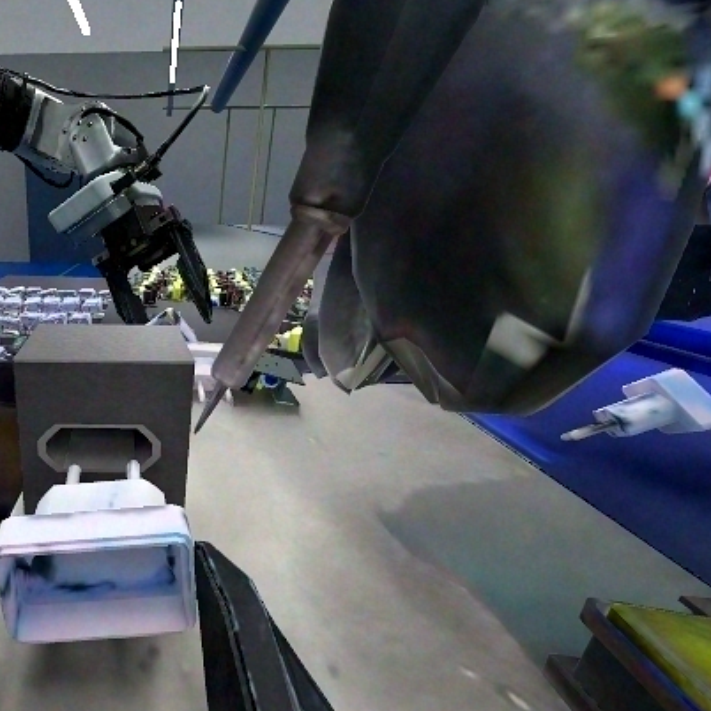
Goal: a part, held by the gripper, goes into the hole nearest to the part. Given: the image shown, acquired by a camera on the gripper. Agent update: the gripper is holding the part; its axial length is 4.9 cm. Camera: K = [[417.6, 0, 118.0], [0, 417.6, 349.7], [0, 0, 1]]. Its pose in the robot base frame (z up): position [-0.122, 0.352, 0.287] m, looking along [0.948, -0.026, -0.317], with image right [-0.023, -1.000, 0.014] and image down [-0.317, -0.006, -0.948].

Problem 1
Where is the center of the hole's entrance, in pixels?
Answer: (99, 448)

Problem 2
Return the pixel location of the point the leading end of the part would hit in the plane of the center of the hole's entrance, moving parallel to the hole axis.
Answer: (105, 449)

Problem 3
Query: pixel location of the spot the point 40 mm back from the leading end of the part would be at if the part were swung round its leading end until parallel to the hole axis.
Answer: (96, 563)

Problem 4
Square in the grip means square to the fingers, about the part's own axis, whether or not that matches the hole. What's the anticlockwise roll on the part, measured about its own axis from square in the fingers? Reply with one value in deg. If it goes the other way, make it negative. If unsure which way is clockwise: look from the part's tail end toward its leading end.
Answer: 8

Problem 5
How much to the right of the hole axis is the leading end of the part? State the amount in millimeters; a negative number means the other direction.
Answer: 2.0

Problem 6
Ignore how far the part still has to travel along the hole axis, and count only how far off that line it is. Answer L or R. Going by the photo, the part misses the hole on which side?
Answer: R

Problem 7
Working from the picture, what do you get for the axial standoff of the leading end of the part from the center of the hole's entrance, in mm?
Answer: 9.4 mm

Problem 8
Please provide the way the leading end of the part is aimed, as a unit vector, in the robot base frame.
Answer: [1.00, -0.03, 0.00]

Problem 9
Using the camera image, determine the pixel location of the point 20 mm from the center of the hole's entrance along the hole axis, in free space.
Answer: (95, 484)

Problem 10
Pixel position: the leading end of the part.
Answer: (103, 464)

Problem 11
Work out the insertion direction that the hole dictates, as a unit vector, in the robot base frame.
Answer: [1.00, -0.03, 0.00]

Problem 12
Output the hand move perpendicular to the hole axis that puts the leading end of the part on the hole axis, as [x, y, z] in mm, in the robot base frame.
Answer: [0.1, 2.0, 0.0]

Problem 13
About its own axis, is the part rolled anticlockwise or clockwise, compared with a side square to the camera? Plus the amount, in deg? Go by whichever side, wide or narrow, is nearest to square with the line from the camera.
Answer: Anticlockwise, 9 degrees

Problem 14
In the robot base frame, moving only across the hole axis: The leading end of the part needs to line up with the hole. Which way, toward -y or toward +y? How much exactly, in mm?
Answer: +y, 2.0 mm

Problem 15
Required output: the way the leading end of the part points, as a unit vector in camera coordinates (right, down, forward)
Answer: [0.00, -0.32, 0.95]
